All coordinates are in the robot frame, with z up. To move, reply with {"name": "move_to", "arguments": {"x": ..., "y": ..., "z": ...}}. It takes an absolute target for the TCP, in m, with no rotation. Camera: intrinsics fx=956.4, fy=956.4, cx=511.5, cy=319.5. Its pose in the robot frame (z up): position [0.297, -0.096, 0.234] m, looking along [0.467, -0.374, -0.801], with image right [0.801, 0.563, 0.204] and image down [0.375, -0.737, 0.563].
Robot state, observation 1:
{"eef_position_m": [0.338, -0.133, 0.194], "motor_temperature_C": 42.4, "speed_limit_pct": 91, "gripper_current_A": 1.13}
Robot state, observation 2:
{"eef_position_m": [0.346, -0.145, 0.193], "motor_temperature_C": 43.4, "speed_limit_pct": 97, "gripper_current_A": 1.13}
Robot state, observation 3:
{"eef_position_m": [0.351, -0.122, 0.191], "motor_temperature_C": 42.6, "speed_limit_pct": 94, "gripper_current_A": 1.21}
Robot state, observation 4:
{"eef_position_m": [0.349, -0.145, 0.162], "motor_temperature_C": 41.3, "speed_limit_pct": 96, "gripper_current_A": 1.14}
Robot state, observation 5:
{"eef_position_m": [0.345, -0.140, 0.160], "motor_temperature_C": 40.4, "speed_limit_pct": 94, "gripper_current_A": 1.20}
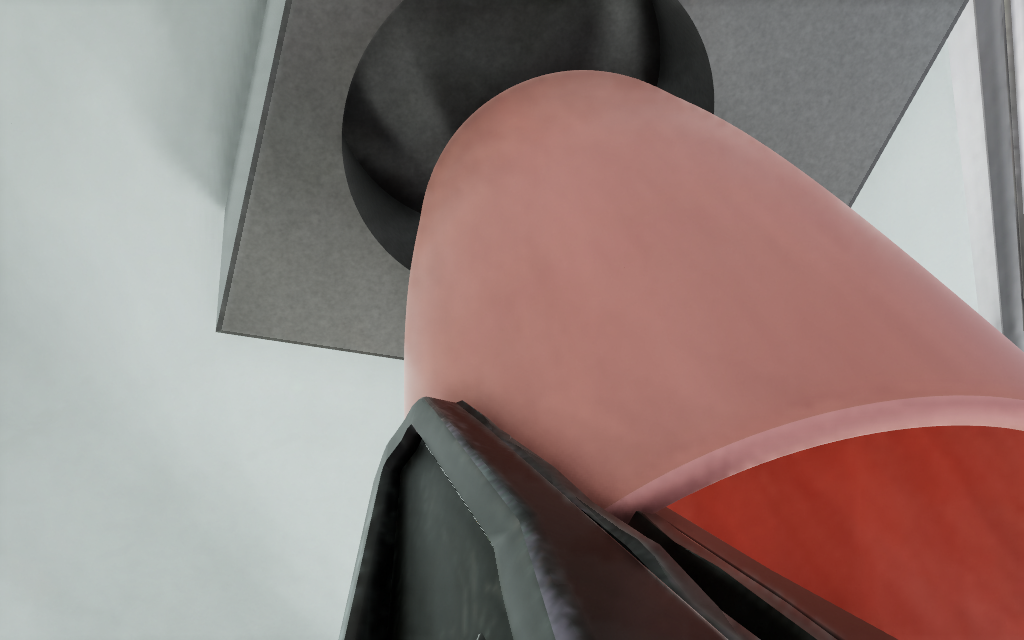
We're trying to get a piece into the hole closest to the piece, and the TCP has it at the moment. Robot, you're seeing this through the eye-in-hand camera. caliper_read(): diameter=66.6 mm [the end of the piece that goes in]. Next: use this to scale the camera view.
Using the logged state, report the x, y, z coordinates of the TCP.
[0.345, -0.140, 0.160]
